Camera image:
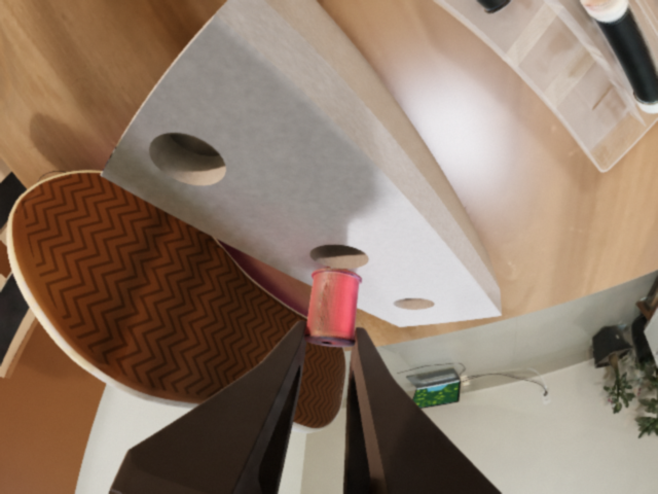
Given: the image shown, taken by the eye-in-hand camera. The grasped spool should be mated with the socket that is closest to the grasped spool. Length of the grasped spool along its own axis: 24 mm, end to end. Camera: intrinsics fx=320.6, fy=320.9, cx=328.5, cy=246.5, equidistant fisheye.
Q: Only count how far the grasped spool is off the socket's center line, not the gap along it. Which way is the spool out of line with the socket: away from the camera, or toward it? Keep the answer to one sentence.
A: It is out of line away from the camera.
